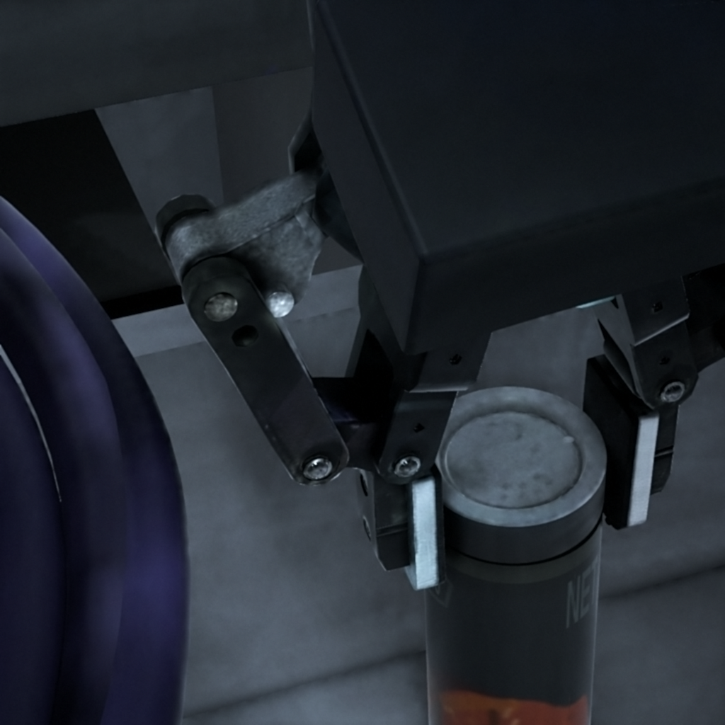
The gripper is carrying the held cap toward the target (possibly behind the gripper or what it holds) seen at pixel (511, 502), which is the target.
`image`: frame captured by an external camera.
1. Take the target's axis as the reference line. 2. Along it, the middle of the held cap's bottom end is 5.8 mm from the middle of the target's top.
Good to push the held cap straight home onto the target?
No. Tilt the held cap's back end 7 degrees further from the camera, pivoting on its leading end. Shift the held cap 0.003 m further from the camera. Then guide it straight on.
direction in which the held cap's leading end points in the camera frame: [0.05, 0.72, 0.69]
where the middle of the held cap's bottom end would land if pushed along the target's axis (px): (510, 511)
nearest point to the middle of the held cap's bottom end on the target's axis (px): (512, 483)
